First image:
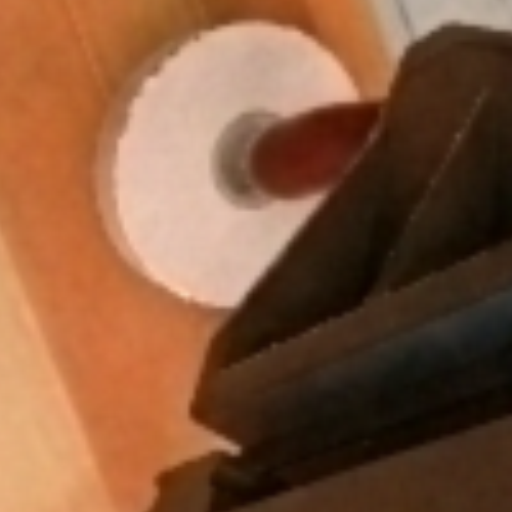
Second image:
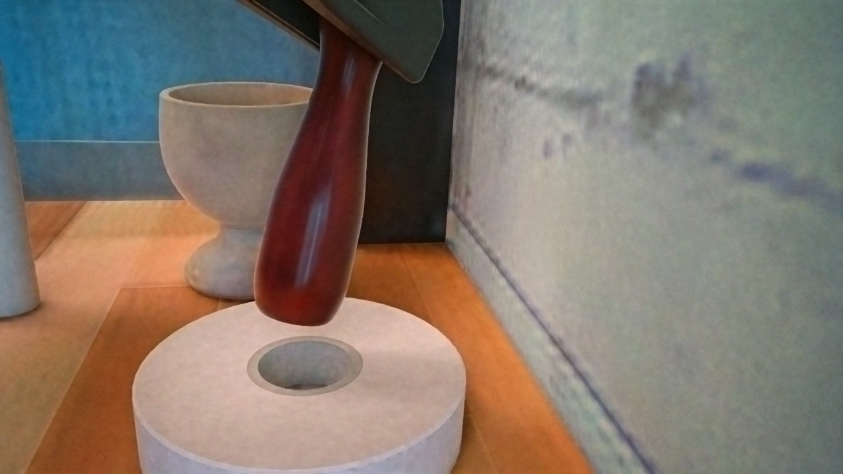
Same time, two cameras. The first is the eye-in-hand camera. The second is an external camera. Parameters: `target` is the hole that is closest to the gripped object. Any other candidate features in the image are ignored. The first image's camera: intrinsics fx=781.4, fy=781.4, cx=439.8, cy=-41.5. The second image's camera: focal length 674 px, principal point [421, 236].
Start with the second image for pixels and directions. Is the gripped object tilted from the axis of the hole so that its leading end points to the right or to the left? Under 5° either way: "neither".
left
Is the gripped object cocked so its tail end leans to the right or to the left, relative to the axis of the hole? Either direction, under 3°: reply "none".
right
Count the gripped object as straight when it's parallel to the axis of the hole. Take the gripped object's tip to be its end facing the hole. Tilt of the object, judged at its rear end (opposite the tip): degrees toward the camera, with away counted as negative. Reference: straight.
-9°
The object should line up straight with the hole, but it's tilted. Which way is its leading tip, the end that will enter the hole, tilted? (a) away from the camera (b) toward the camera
b
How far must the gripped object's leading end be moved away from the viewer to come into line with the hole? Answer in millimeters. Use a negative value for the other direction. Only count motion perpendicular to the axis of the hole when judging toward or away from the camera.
-0.4
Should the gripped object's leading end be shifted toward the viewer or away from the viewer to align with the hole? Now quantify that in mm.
0.4 mm toward
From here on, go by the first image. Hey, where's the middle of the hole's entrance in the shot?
[257, 159]
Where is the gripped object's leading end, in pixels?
[272, 164]
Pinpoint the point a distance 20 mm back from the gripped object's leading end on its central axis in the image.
[327, 147]
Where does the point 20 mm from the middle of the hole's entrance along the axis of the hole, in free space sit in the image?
[298, 164]
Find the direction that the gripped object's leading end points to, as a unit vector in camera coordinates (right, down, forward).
[-0.73, 0.34, 0.60]
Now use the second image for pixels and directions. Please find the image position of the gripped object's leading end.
[294, 313]
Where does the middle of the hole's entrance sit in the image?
[305, 363]
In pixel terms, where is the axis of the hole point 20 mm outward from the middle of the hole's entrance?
[304, 275]
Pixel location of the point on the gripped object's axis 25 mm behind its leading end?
[320, 192]
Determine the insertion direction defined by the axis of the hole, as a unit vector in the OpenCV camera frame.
[-0.05, 0.94, 0.35]
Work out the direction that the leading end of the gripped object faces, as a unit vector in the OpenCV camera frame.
[-0.24, 0.96, 0.15]
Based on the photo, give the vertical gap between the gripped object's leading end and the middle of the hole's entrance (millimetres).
11.6
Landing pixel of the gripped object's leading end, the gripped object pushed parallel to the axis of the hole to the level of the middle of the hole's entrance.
[295, 363]
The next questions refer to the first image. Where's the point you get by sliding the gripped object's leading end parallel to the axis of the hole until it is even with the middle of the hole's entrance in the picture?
[249, 161]
